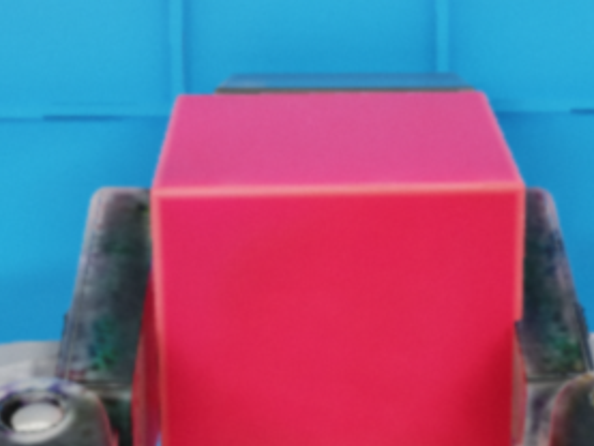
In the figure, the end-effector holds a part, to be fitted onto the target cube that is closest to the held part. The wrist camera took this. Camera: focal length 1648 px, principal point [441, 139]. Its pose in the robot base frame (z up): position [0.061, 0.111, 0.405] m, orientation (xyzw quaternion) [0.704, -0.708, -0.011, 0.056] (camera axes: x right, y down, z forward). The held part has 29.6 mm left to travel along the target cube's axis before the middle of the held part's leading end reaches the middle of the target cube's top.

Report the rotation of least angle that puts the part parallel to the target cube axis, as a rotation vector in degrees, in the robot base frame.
[-1, 11, 0]

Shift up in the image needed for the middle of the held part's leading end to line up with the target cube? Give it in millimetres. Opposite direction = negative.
-2

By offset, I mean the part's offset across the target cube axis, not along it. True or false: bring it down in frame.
True

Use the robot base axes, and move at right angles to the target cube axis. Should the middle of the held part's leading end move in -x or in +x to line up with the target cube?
-x

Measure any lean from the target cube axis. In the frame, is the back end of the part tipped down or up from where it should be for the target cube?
down

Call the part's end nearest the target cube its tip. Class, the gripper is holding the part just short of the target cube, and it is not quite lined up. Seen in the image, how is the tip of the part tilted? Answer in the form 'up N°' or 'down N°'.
up 11°

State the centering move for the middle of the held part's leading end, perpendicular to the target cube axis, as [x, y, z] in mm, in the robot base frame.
[-1.9, -1.7, 0.0]

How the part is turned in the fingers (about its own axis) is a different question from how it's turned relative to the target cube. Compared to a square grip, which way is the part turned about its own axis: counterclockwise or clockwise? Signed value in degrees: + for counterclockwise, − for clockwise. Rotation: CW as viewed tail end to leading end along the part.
0
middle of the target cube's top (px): [346, 217]
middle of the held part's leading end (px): [332, 237]
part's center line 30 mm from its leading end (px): [339, 339]
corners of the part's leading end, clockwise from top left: [175, 93], [485, 90], [479, 372], [185, 380]
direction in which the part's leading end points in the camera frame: [-0.09, -0.28, 0.96]
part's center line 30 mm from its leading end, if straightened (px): [332, 285]
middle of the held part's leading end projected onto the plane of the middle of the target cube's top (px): [333, 203]
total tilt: 11 degrees
